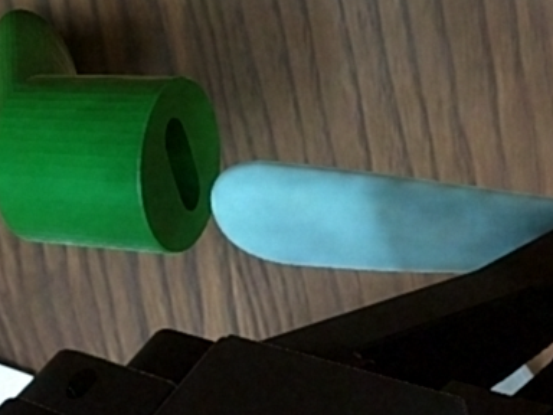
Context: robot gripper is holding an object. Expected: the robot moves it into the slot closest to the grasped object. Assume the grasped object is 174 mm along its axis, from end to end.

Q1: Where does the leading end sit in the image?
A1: (217, 207)
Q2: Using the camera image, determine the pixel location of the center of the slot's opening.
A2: (183, 165)
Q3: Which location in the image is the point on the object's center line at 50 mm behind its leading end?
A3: (470, 230)
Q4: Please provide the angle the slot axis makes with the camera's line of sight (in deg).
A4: 63°
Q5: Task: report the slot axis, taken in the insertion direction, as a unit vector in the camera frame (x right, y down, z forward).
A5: [-0.89, 0.00, 0.45]
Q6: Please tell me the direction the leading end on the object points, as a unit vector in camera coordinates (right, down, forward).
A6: [-0.82, 0.00, 0.57]
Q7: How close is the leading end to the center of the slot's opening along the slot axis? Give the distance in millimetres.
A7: 20.5 mm
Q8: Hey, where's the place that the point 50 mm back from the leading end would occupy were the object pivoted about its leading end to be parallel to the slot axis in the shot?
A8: (482, 226)
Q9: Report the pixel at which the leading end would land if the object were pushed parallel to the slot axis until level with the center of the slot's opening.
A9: (123, 200)
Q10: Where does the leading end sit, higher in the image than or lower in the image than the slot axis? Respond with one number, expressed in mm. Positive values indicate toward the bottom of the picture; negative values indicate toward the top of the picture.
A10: +8.1
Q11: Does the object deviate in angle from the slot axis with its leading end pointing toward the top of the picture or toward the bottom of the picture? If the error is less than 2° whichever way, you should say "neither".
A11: neither
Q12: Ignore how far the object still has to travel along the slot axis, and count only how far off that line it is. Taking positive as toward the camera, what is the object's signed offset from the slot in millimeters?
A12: +24.5 mm
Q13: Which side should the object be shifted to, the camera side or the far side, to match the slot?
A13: The far side, 24.5 mm.
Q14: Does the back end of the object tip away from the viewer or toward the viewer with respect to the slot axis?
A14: Toward
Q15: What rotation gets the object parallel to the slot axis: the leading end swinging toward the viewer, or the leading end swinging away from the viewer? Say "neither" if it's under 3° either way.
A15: Toward
